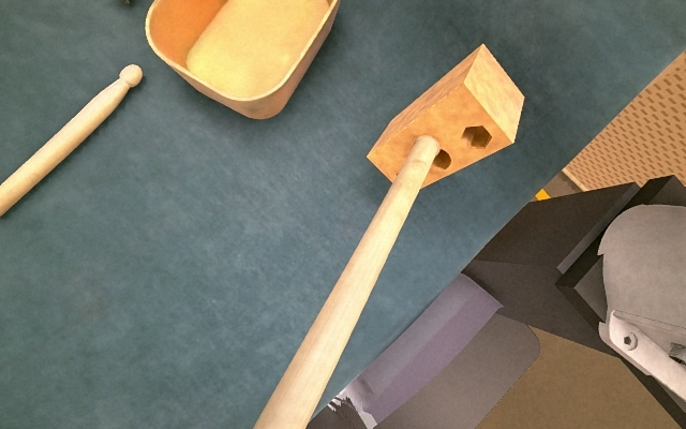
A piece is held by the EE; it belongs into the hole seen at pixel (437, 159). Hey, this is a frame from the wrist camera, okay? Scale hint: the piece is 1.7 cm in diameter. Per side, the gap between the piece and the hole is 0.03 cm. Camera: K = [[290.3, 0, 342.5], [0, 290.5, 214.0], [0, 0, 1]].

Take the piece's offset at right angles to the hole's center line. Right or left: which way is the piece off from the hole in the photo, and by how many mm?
Left, 9.8 mm
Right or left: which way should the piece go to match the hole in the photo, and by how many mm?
Right, 9.8 mm
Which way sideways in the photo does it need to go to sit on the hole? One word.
right
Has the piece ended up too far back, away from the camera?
No
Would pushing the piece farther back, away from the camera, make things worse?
No
